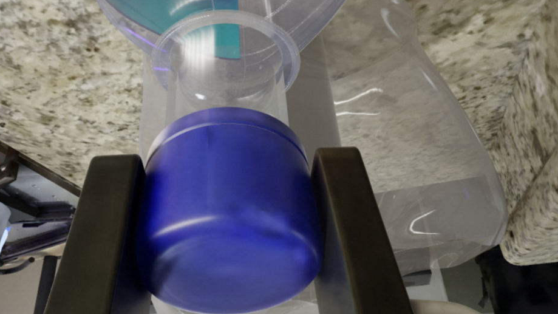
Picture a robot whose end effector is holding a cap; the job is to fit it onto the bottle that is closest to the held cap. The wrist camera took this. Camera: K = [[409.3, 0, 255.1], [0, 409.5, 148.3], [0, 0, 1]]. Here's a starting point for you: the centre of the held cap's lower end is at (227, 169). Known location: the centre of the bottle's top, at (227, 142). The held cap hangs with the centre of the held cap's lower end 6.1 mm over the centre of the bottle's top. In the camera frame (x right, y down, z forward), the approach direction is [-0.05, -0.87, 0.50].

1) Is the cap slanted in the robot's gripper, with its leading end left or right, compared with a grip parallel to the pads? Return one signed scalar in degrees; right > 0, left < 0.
0

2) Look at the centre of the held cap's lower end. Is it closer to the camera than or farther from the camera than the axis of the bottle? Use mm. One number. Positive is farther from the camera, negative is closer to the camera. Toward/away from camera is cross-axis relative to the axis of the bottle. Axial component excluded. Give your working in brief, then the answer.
Leading end at (227, 169), bottle at (227, 142)
Gap along the axis ≈ 6.1 mm
Pushed straight on, it lands at (227, 142)
Its miss has a component of 0.2 px farther from the camera
Scale that way ≈ 2.54 px/mm
Offset = 0.2 / 2.54 = 0.1 mm
Answer: 0.1

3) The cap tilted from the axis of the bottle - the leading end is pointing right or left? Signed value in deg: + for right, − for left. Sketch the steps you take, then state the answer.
Leading end at (227, 169)
20 mm back along its center line: (229, 259)
If it were straight, that would be at (229, 273)
The difference has a component of 0.7 px right
At about 6.09 px/mm, that's 0.7 / 6.09 = 0.1 mm
Its rear end leans asin(0.1 / 20) = 0° that way
Answer: 0

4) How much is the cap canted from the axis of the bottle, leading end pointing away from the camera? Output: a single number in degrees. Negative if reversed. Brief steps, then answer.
If it were straight, the cap would be seen about 63° from end-on
It's seen about 45° from end-on
Its rear end leans 63 - 45 = 18° closer to the camera, so its leading end points farther from the camera
Answer: 18
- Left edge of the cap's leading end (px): (147, 171)
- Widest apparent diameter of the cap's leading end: 159 px
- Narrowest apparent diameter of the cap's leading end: 113 px
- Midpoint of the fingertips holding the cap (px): (228, 188)
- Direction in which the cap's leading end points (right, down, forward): [-0.07, -0.68, 0.73]
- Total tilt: 17°
